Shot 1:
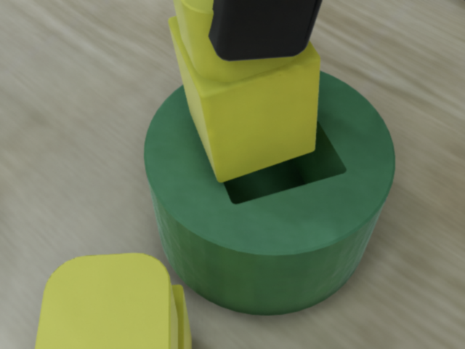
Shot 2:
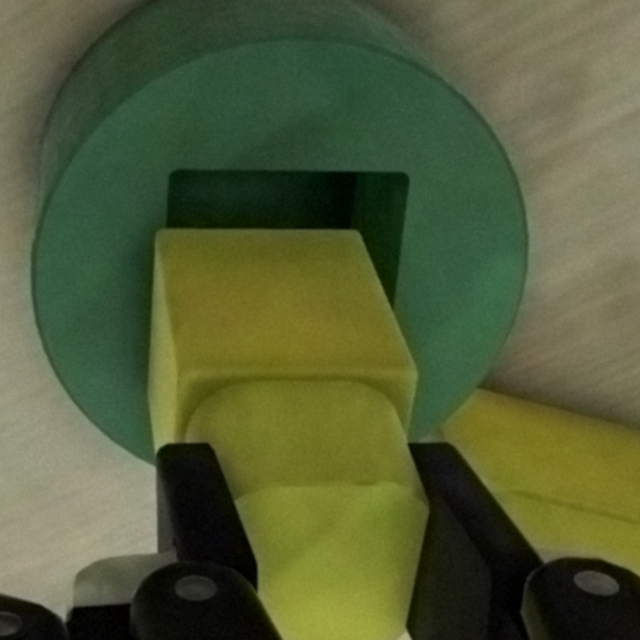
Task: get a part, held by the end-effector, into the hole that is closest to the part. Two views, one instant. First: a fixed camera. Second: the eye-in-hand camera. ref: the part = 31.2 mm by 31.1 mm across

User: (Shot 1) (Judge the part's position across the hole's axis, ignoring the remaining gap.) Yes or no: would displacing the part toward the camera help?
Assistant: Yes
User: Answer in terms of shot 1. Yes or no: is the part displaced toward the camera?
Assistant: No
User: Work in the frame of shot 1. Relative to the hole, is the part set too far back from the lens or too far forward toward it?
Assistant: Too far back from the lens, 2.6 mm.
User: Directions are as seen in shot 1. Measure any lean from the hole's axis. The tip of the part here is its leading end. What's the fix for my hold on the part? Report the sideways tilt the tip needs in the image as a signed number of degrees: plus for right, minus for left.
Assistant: -5°
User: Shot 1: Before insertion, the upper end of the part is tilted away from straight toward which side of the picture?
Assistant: Left
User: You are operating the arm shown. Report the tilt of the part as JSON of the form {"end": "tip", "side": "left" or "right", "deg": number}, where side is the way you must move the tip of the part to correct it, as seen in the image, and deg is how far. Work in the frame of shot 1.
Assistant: {"end": "tip", "side": "left", "deg": 5}
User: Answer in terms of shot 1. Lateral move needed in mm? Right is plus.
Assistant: 6.2 mm
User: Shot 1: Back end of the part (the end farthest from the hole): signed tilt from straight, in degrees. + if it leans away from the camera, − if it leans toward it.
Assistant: -3°
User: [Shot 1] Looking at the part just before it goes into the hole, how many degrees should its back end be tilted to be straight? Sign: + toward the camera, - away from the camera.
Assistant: -3°
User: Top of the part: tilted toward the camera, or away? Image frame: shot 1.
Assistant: Toward
